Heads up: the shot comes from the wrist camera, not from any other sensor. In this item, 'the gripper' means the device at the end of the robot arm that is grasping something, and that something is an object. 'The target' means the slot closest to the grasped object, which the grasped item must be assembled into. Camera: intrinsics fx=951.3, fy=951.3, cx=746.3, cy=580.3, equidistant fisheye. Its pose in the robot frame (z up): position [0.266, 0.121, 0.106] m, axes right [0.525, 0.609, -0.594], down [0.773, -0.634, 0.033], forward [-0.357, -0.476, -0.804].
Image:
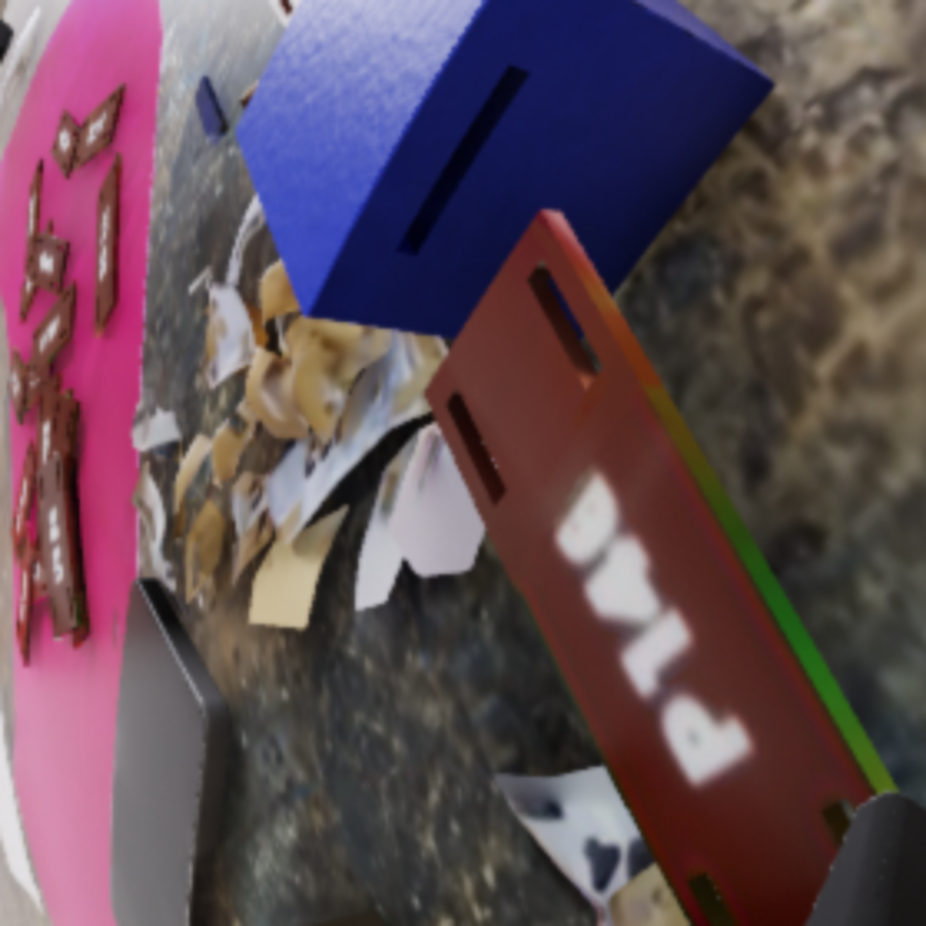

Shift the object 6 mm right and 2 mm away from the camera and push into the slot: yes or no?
No. Tilt the object's rear end 4 degrees right and 8 degrees towards the camera, pivoting on its leading end. Roll it 7 degrees clockwise, as seen from its rear end. Then make that move, and push it straight in.
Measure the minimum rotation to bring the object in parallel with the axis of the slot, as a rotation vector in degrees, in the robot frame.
[0, -4, 8]
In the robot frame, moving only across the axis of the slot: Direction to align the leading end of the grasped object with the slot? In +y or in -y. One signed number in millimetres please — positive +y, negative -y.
+4
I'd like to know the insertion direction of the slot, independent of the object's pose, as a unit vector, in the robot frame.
[-1.00, 0.00, 0.00]
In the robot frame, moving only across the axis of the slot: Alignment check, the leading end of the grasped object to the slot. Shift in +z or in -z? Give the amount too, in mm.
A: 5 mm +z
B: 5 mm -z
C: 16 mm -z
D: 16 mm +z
B
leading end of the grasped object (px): (485, 307)
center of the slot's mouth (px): (459, 163)
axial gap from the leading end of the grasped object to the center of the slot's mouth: 26 mm
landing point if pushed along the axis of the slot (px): (409, 180)
